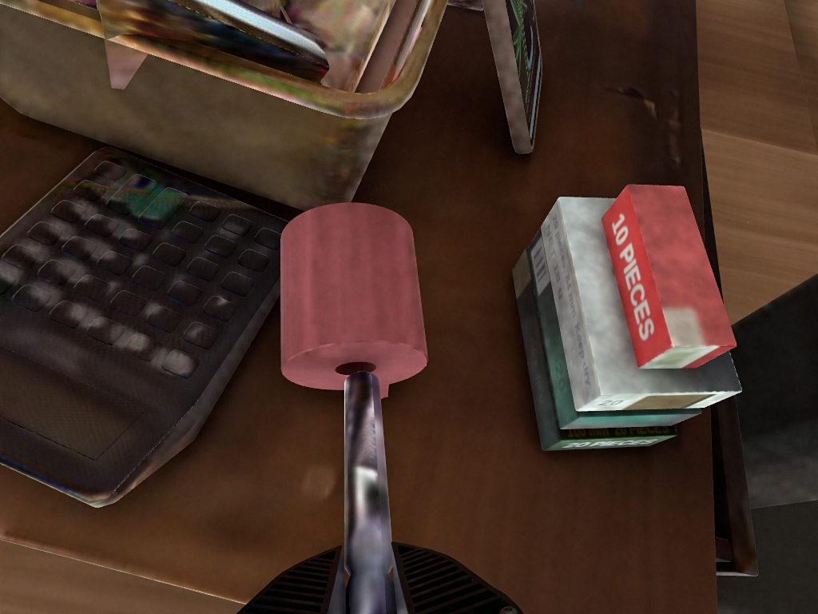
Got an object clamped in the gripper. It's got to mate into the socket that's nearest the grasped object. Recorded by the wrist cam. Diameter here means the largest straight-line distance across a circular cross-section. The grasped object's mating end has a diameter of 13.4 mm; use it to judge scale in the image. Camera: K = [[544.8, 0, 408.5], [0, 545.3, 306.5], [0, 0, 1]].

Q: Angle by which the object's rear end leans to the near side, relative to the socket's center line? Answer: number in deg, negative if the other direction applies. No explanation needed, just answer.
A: 21
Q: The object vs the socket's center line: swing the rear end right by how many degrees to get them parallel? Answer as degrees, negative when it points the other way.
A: 1
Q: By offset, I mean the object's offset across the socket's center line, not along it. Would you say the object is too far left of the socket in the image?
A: No
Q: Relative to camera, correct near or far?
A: Far
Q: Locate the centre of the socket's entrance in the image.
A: [355, 368]
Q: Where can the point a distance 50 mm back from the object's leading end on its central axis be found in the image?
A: [366, 505]
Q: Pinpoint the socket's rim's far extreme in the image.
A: [356, 375]
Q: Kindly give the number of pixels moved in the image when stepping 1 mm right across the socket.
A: 2.6
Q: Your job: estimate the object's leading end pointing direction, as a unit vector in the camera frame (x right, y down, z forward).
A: [-0.09, -0.69, 0.71]
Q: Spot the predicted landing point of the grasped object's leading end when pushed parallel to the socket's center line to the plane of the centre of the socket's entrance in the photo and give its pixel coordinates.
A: [361, 366]
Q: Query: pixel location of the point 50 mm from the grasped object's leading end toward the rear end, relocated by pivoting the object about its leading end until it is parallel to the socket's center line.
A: [371, 520]
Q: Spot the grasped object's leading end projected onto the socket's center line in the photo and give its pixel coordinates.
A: [356, 379]
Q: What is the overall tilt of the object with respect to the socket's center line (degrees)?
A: 21°
